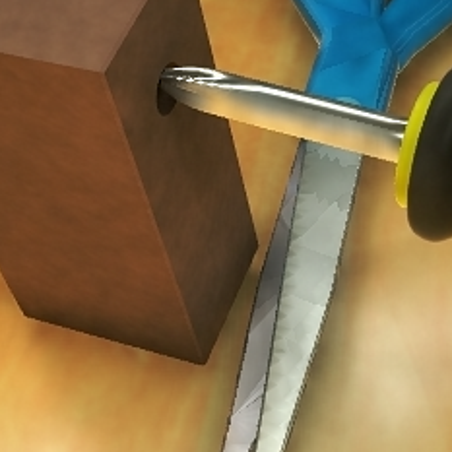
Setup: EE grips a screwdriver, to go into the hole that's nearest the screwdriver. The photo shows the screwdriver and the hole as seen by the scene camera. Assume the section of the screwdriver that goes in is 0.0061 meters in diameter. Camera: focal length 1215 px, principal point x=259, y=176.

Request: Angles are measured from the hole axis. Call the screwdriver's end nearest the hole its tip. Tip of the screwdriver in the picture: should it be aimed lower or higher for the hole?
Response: lower

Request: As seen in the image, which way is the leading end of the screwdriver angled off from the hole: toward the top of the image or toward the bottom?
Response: top

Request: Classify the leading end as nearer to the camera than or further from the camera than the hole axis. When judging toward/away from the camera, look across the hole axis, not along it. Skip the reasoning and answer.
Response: Nearer

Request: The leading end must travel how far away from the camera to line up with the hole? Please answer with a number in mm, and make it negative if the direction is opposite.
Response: 5
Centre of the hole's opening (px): x=168, y=89
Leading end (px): x=163, y=78
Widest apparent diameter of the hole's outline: 55 px
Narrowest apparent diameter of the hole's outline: 22 px
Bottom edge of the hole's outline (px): x=163, y=116
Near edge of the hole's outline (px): x=157, y=87
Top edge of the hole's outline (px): x=173, y=61
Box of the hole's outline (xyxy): [156, 61, 180, 116]
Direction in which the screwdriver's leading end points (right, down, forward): [-0.92, -0.26, 0.30]
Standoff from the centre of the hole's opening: 1 mm
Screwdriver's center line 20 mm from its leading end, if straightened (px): x=297, y=104
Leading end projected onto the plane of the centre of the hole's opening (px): x=157, y=77
